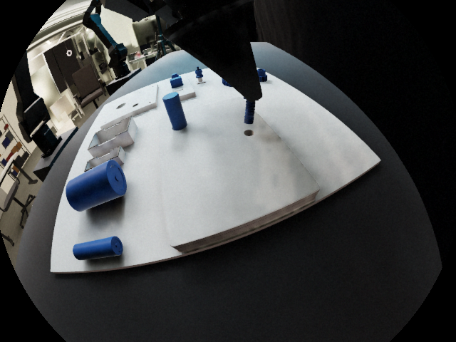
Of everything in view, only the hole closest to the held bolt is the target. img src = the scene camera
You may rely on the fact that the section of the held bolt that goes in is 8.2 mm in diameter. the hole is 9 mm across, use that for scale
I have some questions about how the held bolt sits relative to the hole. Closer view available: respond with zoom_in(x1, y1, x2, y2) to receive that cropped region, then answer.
zoom_in(190, 70, 290, 170)
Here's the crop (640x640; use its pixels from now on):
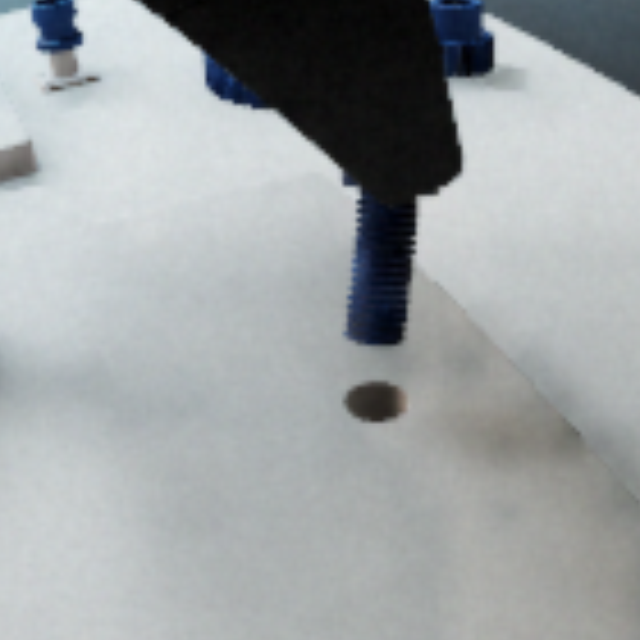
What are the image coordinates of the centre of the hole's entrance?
(377, 400)
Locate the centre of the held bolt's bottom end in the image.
(374, 337)
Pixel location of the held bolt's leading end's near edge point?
(375, 346)
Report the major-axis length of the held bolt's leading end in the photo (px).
61
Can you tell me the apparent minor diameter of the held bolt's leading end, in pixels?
16
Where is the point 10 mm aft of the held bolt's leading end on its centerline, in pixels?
(382, 265)
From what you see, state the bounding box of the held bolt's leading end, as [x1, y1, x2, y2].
[343, 329, 404, 346]
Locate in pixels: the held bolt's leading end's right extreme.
(404, 341)
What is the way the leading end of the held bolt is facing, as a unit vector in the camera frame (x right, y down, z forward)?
[-0.06, 0.83, 0.55]
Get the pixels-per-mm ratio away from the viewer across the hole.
4.3
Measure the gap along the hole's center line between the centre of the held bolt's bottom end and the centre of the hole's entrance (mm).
11.0
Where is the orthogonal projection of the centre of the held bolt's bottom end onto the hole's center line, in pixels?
(376, 336)
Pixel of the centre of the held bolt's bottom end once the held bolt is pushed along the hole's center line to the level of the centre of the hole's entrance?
(374, 401)
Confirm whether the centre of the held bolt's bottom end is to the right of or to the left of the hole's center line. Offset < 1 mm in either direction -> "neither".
neither
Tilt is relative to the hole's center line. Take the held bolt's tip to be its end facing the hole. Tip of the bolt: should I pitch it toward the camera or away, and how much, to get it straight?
Away, 18.7°
